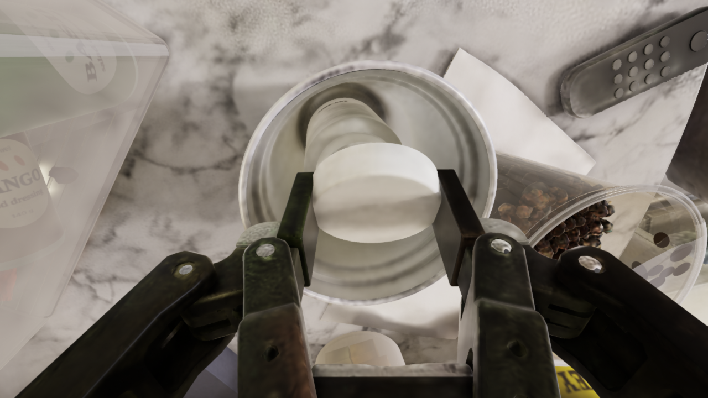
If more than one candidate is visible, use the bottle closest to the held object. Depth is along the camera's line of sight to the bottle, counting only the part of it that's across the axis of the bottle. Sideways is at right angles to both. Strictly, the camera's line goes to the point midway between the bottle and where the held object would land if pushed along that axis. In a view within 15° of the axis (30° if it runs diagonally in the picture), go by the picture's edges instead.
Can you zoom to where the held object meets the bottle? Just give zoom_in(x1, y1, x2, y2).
zoom_in(230, 40, 480, 290)
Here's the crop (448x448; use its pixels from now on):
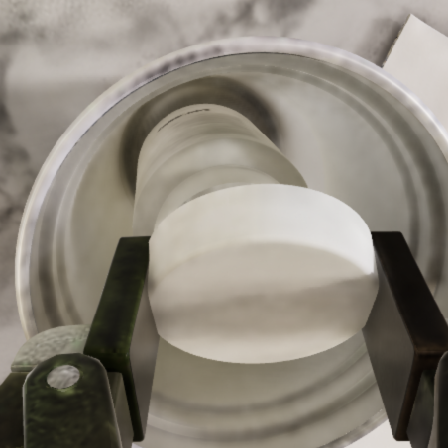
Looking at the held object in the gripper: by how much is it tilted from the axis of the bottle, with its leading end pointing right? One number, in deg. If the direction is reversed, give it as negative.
15
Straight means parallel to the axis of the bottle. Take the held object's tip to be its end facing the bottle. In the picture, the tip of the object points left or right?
right
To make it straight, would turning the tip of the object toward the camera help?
No
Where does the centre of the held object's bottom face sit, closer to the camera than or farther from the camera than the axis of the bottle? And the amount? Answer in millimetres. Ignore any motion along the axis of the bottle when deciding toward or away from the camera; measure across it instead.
7.4 mm closer
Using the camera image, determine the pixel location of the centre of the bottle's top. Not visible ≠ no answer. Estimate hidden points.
(236, 263)
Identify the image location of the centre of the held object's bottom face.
(258, 260)
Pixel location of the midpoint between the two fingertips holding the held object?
(257, 268)
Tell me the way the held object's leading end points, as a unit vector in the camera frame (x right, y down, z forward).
[-0.02, -0.83, 0.56]
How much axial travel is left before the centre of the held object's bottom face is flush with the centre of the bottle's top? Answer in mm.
19.6 mm
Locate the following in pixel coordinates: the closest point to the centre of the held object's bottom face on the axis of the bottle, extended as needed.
(248, 297)
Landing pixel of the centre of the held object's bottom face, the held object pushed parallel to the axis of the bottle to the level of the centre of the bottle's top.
(244, 229)
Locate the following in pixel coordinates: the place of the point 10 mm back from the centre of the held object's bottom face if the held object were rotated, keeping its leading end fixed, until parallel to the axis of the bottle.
(266, 279)
